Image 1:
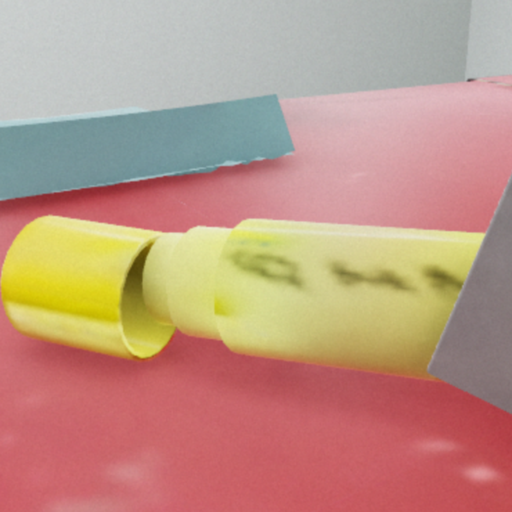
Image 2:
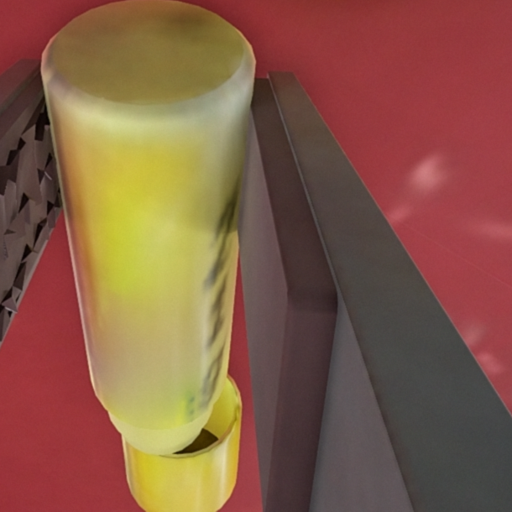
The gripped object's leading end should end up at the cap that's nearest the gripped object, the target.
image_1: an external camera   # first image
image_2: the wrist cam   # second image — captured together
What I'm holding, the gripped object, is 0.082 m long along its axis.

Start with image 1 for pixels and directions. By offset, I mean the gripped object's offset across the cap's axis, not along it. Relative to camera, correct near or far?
Near

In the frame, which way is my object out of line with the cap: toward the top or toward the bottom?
top

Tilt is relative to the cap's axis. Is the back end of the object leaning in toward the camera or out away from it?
toward

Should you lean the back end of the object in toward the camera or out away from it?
away

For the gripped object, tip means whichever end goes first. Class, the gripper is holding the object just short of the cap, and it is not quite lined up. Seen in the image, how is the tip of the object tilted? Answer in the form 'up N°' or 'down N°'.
down 3°
